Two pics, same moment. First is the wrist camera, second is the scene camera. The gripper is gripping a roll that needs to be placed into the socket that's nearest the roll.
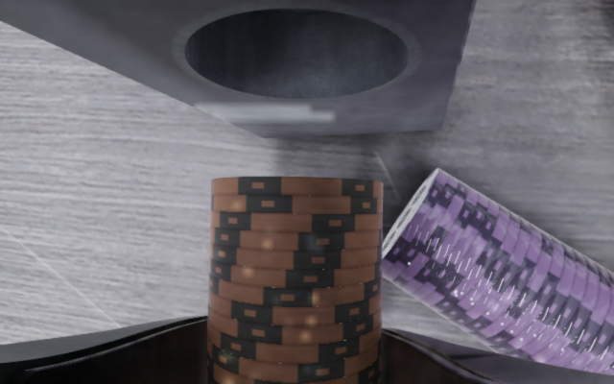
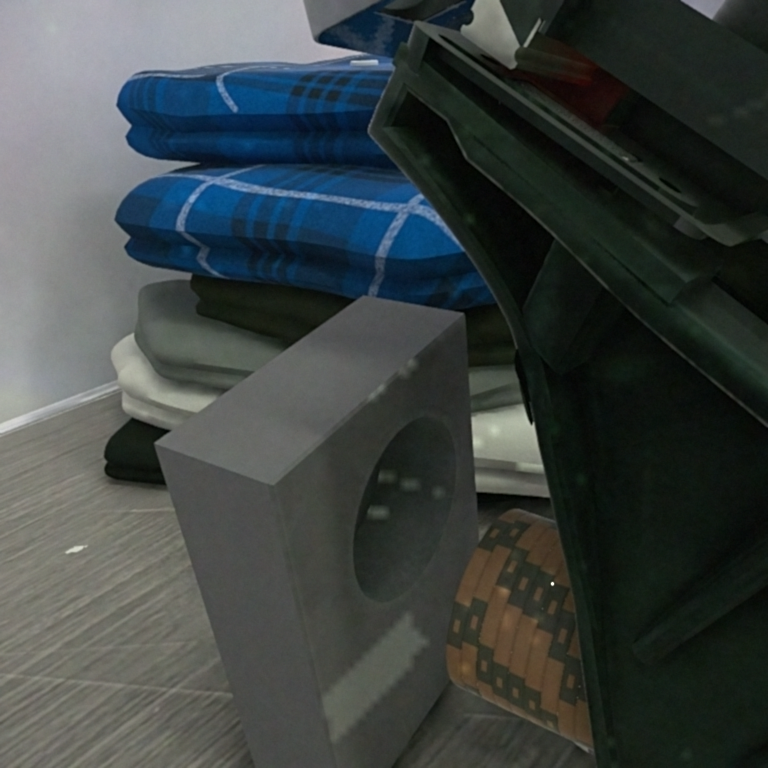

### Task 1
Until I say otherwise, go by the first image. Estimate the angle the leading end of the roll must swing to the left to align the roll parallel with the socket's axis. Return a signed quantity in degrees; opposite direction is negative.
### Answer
0

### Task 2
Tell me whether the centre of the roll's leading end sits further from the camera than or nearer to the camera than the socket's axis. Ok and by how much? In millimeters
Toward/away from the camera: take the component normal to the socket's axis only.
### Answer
13.6 mm further

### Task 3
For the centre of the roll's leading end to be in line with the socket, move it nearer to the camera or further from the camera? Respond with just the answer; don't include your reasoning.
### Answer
nearer

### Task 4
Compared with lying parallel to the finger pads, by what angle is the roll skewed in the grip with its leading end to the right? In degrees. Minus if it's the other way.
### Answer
1

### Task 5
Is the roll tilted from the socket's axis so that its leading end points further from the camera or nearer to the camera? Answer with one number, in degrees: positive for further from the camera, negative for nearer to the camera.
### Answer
-1
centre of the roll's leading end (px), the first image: (297, 182)
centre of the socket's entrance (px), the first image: (297, 66)
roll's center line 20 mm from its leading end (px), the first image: (295, 268)
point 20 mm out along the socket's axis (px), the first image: (296, 167)
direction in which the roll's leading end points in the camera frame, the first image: [0.02, -1.00, 0.03]
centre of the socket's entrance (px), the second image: (409, 509)
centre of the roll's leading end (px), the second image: (491, 596)
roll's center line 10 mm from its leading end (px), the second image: (534, 614)
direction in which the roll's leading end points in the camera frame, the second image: [-0.82, -0.22, 0.52]
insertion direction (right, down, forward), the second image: [-0.83, -0.20, 0.52]
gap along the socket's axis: 22.0 mm
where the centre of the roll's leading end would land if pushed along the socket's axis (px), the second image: (405, 563)
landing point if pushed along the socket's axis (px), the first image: (298, 89)

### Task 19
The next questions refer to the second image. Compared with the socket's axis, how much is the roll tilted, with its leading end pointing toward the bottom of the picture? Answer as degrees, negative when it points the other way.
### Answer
-1

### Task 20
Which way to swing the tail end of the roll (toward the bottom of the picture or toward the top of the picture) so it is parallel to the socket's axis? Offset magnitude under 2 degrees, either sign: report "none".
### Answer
none
